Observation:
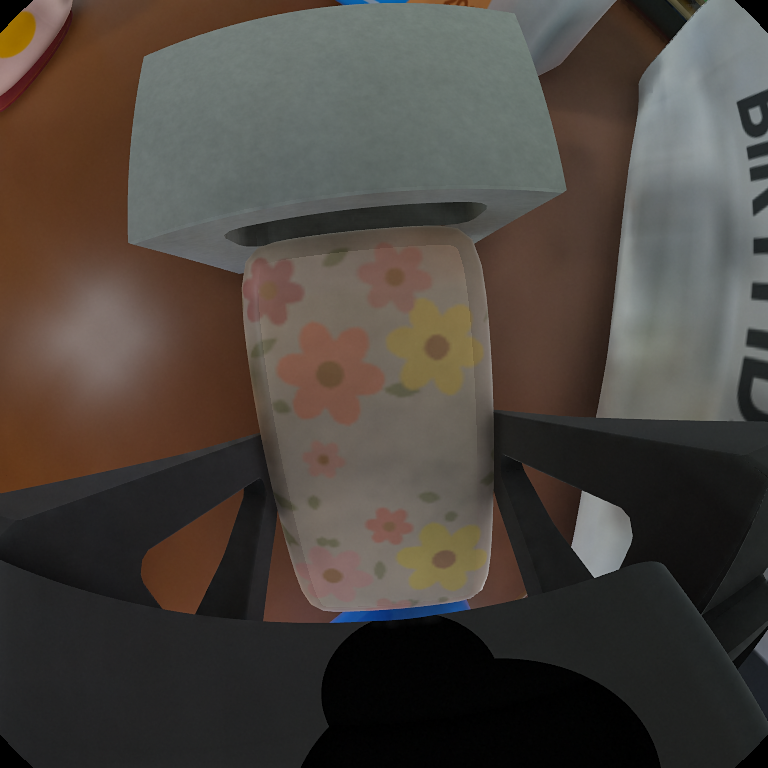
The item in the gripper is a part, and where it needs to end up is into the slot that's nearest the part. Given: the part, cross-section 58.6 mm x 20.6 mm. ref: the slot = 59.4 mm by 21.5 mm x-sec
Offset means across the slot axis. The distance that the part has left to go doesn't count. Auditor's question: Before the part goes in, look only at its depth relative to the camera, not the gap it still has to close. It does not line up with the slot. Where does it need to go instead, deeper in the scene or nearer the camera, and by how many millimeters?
Nearer the camera, 6.0 mm
